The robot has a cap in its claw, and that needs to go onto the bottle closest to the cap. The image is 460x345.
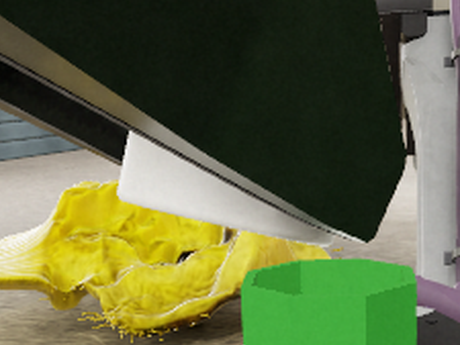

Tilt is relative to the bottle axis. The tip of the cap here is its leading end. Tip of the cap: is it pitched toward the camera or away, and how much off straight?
Toward, 8°
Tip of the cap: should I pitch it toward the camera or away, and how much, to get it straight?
Away, 8°
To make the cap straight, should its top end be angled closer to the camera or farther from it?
It should be angled closer to the camera.
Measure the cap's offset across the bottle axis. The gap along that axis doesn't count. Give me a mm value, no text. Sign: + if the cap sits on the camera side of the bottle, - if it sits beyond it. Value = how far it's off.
-2.7
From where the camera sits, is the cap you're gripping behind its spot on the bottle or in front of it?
Behind
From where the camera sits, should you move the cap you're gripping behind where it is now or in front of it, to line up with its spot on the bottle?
In front
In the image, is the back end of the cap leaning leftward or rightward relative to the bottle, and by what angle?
Rightward, 15°
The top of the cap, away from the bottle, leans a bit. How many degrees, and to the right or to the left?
15° to the right
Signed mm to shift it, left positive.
-13.8 mm
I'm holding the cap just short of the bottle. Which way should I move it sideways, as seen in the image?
Right.
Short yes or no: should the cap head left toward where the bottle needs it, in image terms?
No
